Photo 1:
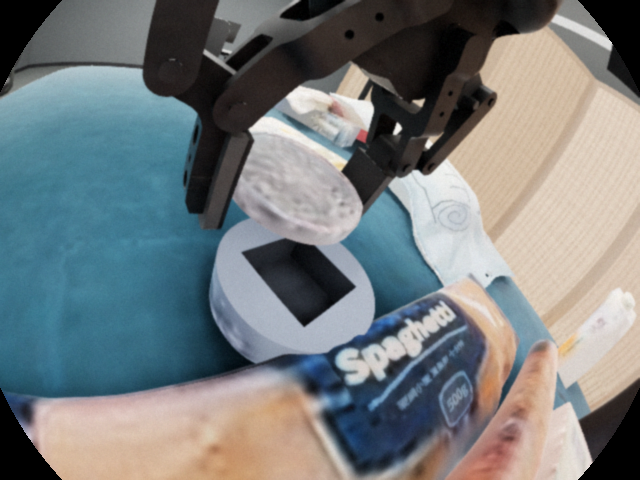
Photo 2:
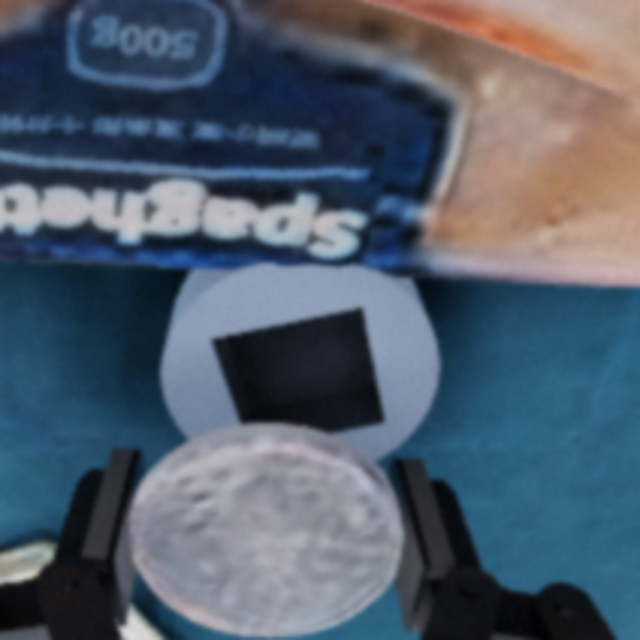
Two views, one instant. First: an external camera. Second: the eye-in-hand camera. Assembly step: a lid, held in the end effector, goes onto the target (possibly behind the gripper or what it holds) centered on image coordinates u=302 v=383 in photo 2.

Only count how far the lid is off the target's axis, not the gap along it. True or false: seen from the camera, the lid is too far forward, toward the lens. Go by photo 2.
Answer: False
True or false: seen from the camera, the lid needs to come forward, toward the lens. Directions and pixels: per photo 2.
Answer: True
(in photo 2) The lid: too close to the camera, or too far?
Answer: Too far
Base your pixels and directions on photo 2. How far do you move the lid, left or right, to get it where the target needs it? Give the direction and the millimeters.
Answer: 9.7 mm right
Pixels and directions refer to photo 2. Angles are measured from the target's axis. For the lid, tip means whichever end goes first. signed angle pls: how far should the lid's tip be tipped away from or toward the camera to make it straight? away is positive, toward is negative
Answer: -8°
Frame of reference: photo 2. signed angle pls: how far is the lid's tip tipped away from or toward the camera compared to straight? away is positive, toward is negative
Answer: +8°
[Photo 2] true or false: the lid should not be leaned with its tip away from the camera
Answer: true
